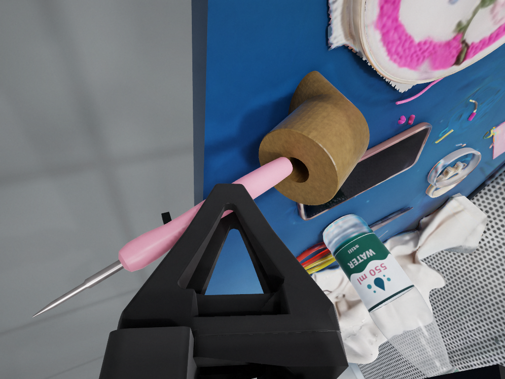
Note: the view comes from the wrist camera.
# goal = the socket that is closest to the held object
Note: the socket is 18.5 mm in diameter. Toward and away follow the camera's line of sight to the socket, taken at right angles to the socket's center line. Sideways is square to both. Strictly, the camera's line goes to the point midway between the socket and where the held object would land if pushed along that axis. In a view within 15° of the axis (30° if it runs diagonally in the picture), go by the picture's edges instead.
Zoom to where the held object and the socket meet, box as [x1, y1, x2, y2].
[230, 120, 330, 220]
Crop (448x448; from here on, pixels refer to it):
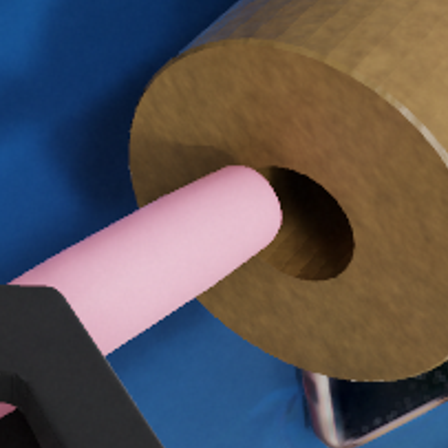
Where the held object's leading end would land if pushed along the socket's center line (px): (264, 189)

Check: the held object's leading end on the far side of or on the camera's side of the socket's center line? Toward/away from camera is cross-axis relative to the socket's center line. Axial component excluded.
Camera's side

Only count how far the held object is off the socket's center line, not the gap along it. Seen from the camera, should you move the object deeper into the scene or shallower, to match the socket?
Deeper
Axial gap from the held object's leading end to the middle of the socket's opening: 3.2 mm
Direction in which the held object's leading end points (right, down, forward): [0.76, -0.46, 0.46]

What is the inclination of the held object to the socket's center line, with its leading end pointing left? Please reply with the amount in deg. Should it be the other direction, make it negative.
-13

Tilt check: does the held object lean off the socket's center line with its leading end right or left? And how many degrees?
Right, 13°
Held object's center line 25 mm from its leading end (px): (110, 287)
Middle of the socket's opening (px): (292, 225)
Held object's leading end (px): (252, 202)
